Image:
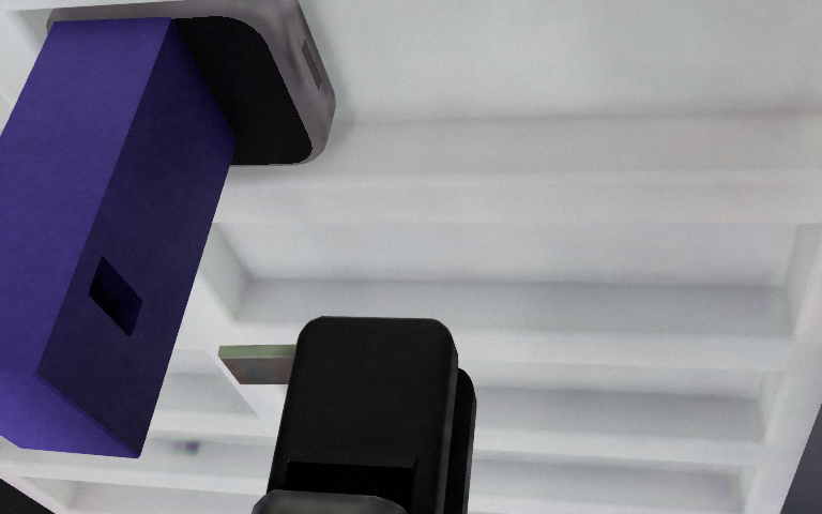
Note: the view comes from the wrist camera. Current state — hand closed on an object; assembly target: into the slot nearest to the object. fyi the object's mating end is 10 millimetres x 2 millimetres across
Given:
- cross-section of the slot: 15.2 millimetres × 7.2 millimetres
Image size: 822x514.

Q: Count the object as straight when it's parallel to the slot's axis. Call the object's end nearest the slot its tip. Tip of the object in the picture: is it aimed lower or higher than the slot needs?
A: lower
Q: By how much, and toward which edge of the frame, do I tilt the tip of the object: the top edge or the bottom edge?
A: 3.8° toward the top edge
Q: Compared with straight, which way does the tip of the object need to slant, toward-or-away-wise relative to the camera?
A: Away from the camera
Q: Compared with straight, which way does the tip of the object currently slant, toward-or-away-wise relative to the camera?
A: Toward the camera
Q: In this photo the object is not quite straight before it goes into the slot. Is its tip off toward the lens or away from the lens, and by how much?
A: Toward the lens, 4.4°
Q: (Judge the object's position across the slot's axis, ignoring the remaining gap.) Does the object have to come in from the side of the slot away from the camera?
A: No
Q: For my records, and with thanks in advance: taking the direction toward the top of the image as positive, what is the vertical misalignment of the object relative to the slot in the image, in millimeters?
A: -9.7 mm
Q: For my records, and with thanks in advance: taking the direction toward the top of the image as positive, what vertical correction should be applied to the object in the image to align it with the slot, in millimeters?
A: +9.7 mm
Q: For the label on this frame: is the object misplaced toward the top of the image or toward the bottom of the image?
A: Bottom
